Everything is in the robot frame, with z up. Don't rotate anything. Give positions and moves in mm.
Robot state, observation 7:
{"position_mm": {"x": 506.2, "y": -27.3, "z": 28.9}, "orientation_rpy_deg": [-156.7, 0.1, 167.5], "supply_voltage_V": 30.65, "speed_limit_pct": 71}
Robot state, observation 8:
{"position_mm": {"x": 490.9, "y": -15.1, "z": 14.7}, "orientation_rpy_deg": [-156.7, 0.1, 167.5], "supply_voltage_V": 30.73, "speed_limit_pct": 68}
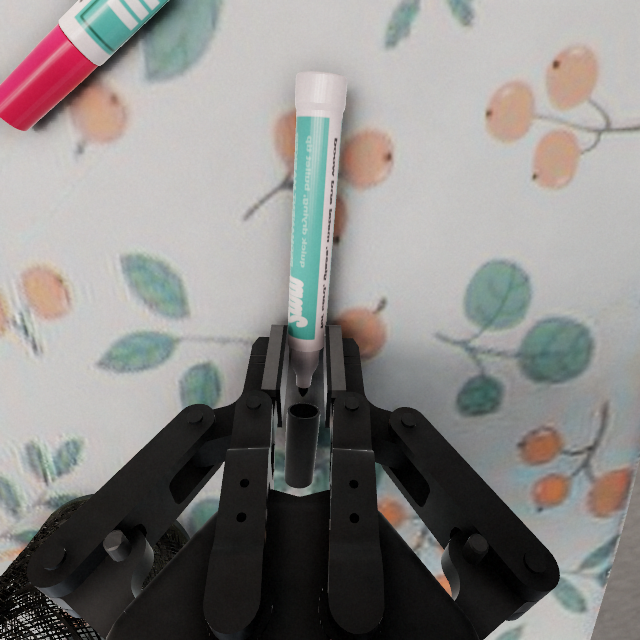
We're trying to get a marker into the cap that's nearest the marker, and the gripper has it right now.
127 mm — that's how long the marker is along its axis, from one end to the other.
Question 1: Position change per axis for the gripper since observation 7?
{"x": -15.3, "y": 12.2, "z": -14.2}

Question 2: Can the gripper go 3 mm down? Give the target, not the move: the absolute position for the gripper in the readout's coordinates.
{"x": 490.9, "y": -15.1, "z": 11.7}
